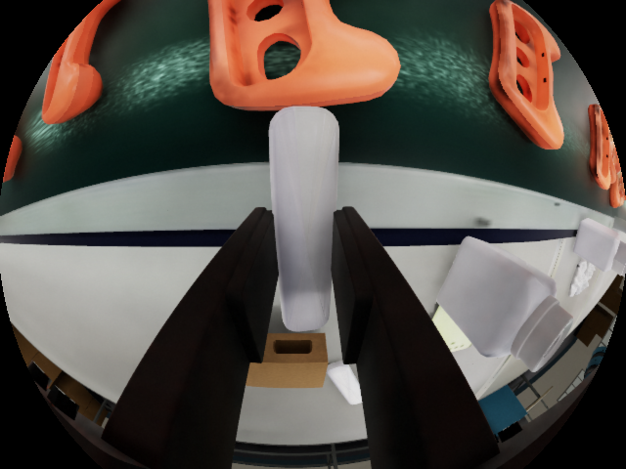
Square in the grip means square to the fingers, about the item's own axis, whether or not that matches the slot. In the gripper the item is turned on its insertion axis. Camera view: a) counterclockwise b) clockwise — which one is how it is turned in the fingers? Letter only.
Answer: a
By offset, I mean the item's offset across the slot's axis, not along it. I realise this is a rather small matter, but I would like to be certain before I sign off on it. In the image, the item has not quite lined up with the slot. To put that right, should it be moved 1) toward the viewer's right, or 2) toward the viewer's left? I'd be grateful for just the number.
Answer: 2
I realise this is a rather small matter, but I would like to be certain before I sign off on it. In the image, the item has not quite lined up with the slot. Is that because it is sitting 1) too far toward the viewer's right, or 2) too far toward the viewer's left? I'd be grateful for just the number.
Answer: 1
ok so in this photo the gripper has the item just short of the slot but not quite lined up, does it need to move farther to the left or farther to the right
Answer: farther to the left
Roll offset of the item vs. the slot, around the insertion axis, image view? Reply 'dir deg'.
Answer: ccw 7
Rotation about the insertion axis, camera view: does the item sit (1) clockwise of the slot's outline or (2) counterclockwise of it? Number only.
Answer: 2
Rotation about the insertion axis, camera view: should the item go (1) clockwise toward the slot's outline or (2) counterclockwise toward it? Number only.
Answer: 1
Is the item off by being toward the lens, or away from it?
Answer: Toward the lens, 4.9 mm.
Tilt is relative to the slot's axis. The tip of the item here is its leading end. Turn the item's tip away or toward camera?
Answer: away
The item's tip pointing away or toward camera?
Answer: toward
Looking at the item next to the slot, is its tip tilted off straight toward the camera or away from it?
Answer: Its tip is tilted off toward the camera.
